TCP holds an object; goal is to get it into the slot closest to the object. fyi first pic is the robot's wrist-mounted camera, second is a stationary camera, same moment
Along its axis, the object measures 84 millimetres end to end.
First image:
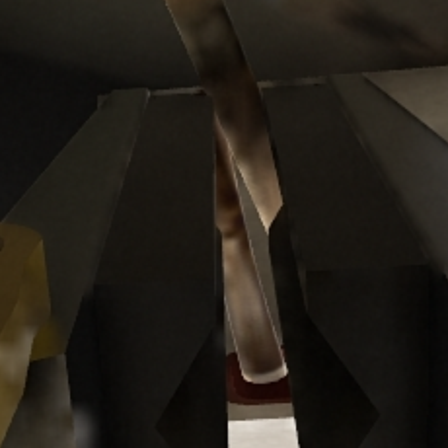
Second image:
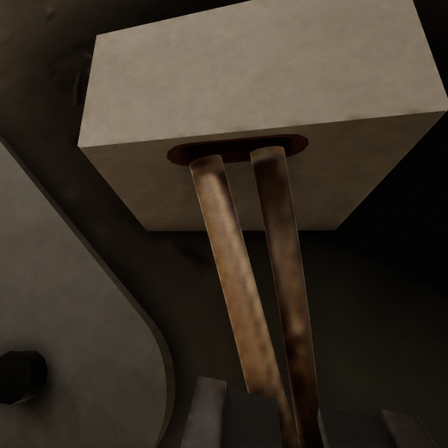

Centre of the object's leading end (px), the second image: [233, 153]
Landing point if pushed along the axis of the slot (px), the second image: [233, 151]
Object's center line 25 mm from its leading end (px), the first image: [280, 290]
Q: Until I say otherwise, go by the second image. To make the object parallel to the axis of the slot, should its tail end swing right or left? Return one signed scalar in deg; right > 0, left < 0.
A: -8
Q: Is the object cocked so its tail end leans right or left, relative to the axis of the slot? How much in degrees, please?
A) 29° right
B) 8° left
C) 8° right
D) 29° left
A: C
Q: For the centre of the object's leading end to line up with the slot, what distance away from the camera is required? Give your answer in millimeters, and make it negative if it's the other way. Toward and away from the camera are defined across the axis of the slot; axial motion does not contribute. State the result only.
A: 0
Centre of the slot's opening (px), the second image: [232, 151]
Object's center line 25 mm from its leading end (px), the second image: [255, 252]
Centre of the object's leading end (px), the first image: [309, 370]
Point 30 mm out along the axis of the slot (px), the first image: [307, 272]
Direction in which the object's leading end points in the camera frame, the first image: [0.25, 0.49, 0.83]
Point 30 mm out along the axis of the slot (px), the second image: [237, 273]
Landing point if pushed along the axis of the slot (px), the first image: [309, 371]
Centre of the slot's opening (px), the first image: [310, 370]
